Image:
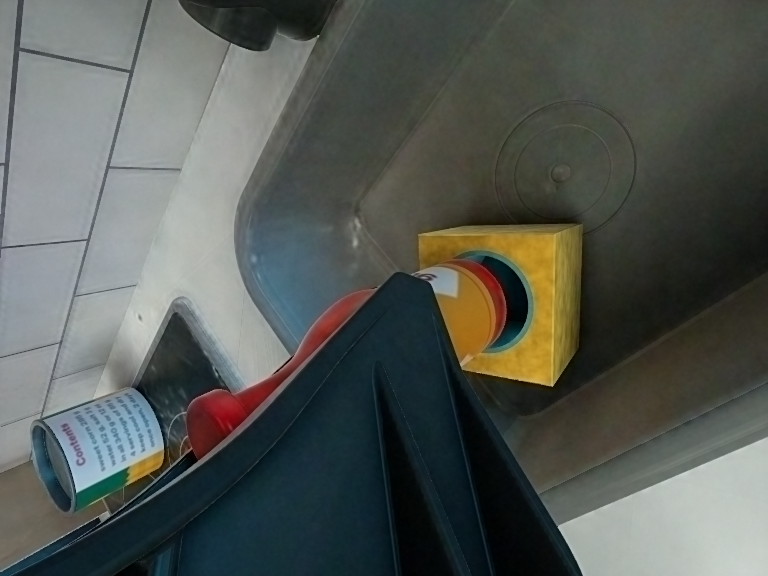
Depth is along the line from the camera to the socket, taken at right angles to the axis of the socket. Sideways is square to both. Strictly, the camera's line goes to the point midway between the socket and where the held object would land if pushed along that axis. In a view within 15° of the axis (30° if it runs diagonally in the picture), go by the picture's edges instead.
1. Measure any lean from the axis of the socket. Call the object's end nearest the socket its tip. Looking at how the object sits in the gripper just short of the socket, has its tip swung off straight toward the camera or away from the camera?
Its tip has swung 5° toward the camera.

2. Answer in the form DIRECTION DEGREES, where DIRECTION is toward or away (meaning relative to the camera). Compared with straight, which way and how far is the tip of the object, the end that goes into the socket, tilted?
toward 5

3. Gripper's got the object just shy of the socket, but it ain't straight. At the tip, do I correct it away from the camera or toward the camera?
Away

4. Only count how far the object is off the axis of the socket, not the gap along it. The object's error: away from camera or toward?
Away from the camera.

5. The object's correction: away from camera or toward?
Toward the camera.

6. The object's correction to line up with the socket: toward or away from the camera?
Toward

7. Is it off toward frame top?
Yes

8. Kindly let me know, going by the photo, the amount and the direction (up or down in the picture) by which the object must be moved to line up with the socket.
Down, 2.4 mm

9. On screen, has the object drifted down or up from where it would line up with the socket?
Up
